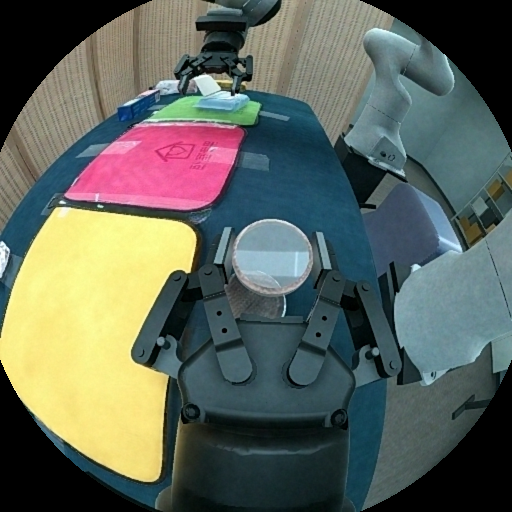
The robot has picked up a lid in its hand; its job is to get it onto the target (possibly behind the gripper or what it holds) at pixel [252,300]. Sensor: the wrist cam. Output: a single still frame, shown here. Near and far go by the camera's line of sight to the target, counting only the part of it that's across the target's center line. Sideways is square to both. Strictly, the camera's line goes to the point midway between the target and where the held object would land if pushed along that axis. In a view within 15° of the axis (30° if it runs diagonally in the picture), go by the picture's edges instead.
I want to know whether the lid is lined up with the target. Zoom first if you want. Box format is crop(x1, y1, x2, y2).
crop(170, 180, 370, 380)
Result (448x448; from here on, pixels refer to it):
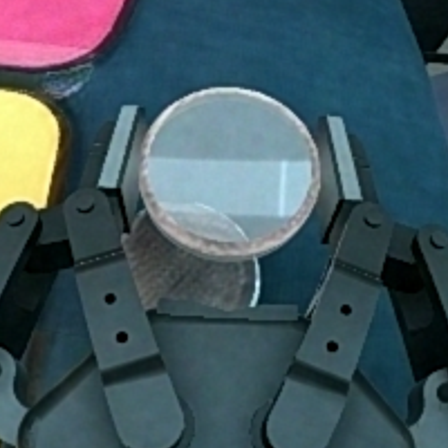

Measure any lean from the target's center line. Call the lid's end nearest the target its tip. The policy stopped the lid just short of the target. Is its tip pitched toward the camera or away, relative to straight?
Its tip is pitched away from the camera.

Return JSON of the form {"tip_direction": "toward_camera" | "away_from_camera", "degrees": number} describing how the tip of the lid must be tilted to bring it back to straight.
{"tip_direction": "toward_camera", "degrees": 10}

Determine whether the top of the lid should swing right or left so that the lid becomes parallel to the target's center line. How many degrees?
7° right

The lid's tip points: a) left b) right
b

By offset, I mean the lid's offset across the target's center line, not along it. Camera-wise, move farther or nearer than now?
Nearer

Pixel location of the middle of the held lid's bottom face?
(228, 174)

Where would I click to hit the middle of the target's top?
(185, 269)

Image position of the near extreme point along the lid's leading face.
(191, 254)

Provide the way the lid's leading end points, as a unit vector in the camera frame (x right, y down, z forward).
[0.02, 0.41, 0.91]

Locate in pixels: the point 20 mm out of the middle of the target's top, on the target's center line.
(194, 251)

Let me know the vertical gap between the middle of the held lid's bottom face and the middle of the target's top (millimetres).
22.1
